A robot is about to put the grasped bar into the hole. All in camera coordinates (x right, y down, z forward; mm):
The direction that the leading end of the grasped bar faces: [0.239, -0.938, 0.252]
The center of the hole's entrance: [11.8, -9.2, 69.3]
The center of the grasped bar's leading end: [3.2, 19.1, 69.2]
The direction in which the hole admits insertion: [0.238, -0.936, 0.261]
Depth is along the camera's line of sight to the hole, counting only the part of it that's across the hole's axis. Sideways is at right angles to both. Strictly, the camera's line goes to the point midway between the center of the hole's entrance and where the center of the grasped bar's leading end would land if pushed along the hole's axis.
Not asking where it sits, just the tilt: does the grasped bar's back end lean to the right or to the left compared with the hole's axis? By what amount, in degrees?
0°
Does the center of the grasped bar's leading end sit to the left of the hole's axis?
yes
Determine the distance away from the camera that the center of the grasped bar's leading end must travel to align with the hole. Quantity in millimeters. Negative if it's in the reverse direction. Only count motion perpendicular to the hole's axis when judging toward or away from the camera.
-7.4
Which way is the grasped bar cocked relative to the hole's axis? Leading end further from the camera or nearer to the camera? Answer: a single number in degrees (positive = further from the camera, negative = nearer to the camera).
0
